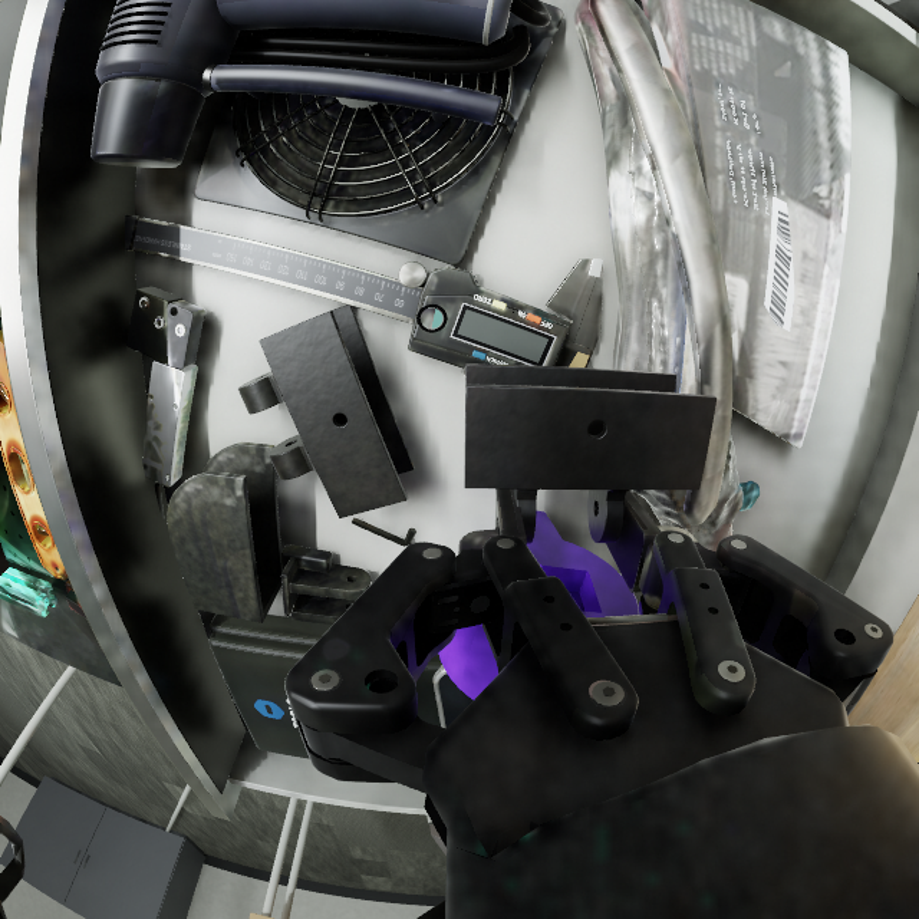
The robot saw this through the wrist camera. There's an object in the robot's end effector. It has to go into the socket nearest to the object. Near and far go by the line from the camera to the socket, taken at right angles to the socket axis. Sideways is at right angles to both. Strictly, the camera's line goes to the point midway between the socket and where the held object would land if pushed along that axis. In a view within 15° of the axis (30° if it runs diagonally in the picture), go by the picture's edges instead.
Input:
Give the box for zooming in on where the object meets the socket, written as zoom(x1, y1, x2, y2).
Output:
zoom(460, 320, 850, 710)
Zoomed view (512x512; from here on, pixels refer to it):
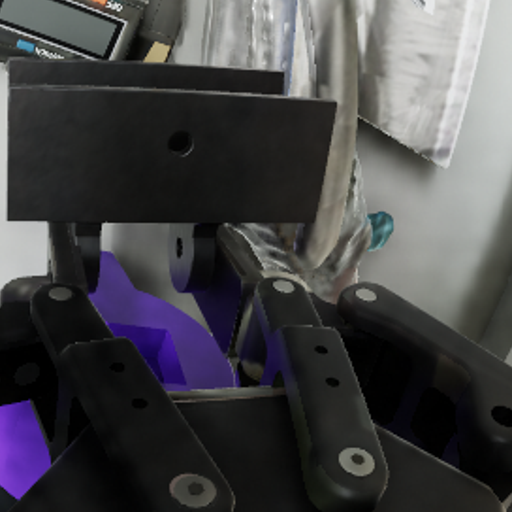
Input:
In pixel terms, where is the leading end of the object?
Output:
(132, 287)
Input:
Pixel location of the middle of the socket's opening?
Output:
(117, 349)
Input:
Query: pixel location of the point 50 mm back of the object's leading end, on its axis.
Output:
(152, 106)
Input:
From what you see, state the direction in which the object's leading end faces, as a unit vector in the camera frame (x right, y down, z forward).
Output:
[-0.02, 0.93, 0.38]
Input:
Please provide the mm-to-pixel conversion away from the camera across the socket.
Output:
2.0
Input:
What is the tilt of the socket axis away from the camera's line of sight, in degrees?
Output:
54°
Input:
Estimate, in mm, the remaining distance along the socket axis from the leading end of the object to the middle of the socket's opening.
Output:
21.2 mm
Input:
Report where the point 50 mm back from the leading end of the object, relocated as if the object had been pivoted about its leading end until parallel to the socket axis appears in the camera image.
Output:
(187, 113)
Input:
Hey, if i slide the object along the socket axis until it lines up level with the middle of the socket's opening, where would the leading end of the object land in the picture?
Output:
(111, 347)
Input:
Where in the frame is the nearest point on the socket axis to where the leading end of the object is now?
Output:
(139, 289)
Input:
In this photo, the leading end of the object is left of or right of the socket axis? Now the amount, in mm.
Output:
Left, 2.0 mm
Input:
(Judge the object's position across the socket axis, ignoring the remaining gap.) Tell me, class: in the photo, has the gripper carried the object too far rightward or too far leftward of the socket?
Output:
It has carried it too far leftward.
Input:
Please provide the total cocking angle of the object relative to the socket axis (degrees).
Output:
10°
